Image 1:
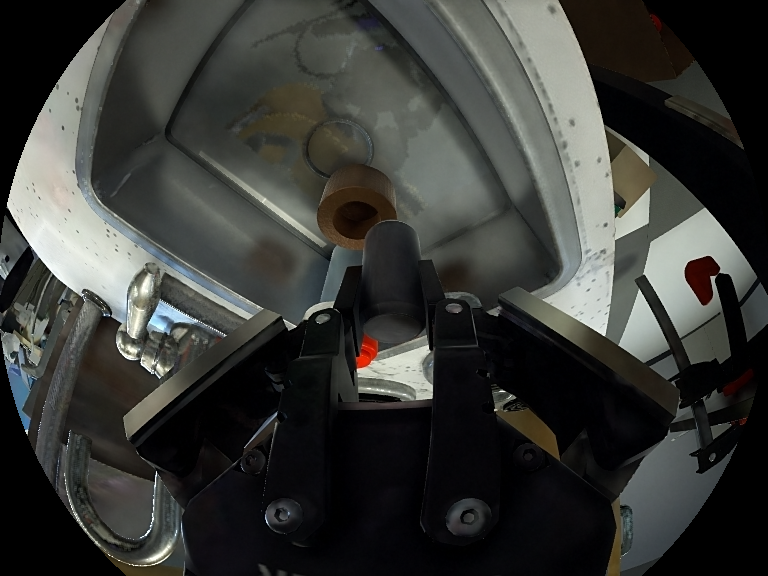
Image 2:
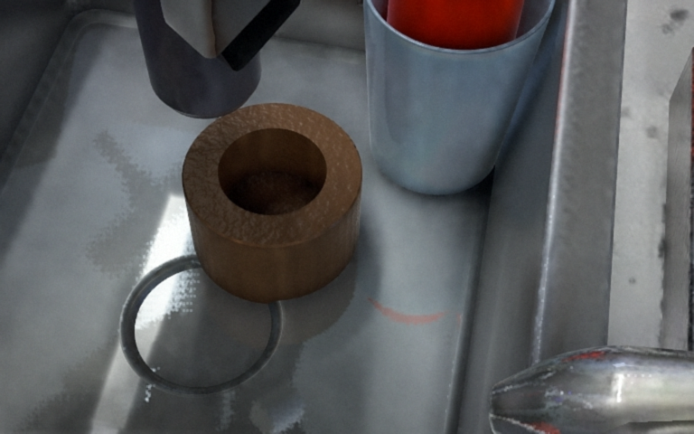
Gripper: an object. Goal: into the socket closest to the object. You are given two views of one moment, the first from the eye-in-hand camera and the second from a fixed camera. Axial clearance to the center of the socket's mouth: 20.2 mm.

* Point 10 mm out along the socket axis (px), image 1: x=355, y=232
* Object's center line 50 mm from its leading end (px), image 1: x=392, y=320
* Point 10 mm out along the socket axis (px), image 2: x=271, y=146
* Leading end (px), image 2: x=207, y=82
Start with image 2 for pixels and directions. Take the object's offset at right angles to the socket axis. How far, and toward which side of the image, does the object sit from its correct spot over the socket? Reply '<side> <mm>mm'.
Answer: left 14.3mm
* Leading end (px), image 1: x=391, y=237
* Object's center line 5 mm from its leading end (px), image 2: x=205, y=68
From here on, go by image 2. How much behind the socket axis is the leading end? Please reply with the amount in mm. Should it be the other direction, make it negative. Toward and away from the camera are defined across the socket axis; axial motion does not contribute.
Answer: 14.4
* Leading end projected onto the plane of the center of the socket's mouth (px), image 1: x=390, y=215
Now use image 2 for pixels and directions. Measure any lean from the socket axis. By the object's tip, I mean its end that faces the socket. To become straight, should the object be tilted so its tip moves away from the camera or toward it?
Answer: It should be tilted so its tip moves toward the camera.
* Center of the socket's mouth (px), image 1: x=356, y=221
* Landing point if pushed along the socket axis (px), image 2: x=214, y=132
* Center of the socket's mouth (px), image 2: x=272, y=170
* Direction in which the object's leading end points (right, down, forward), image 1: [0.01, -0.77, 0.64]
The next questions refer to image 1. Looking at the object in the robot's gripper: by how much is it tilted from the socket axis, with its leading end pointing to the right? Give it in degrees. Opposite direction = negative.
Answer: 1
